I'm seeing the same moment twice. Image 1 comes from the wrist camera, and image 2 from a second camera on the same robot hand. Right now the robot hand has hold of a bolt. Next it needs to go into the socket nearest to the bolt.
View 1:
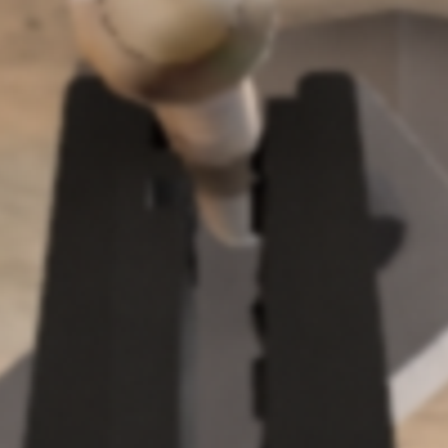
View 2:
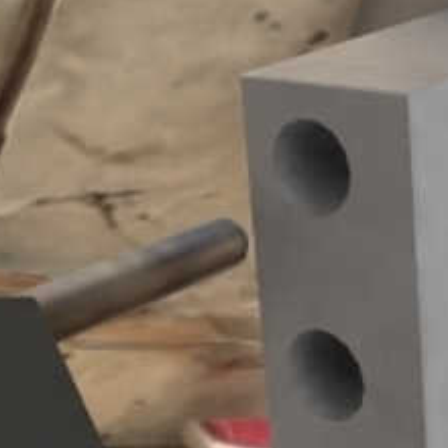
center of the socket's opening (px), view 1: (346, 221)
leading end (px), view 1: (241, 215)
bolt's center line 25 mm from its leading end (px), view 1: (229, 178)
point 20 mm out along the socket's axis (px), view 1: (321, 188)
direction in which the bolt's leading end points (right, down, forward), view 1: [-0.10, 0.16, 0.98]
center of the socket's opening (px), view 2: (310, 168)
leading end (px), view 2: (233, 240)
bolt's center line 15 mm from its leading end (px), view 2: (138, 278)
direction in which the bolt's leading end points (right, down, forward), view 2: [0.59, -0.17, 0.79]
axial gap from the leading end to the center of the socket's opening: 7.6 mm
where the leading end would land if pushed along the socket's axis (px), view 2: (279, 220)
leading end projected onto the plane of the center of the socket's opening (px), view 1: (253, 226)

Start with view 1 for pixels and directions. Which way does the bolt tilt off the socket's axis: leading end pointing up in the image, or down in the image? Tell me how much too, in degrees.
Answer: 1° up

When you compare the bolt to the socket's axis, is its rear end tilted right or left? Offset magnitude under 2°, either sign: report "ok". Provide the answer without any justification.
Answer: right

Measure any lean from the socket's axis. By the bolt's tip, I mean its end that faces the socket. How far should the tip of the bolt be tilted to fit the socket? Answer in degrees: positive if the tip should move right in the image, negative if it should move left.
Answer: +6°

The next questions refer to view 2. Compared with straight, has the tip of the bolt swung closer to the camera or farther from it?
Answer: farther

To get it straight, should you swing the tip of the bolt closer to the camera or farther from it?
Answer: closer

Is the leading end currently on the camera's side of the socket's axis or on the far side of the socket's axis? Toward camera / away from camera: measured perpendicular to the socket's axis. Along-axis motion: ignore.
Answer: far side

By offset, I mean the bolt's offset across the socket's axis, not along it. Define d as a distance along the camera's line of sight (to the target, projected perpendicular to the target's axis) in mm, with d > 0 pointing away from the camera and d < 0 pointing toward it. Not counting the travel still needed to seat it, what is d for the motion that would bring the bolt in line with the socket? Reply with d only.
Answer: -7.2
